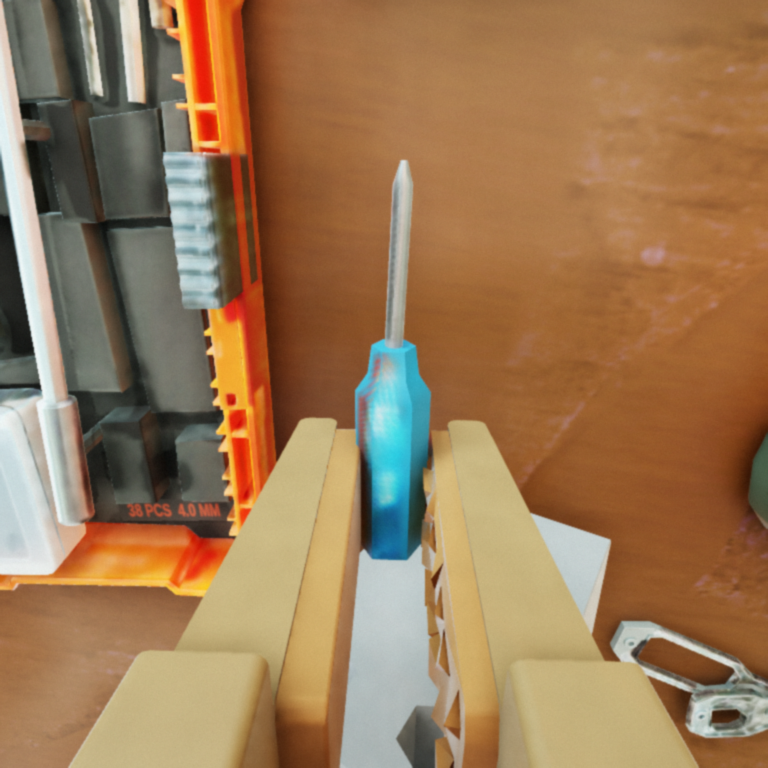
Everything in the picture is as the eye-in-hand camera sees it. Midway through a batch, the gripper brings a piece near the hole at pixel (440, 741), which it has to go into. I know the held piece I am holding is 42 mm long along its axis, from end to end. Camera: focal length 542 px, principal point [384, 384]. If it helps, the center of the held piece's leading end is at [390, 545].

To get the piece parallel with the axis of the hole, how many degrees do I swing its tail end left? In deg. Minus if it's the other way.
0
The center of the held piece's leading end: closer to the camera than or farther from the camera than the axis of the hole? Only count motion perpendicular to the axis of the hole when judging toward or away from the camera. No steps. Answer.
farther
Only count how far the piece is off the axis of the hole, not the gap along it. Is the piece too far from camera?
Yes
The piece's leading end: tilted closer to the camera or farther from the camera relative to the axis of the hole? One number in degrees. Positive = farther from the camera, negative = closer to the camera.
1
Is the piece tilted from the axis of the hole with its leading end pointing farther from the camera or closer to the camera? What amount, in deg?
farther, 1°
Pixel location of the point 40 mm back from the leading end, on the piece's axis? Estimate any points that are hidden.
[396, 183]
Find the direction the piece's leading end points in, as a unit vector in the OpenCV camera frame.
[-0.01, 0.92, 0.40]
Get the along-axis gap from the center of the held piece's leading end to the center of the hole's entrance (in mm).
32.2 mm
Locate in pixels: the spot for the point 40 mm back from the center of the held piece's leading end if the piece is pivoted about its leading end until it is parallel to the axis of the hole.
[395, 182]
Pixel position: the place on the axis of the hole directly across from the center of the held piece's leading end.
[453, 553]
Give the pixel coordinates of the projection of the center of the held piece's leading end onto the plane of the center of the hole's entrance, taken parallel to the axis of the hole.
[387, 731]
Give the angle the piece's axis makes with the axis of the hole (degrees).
1°
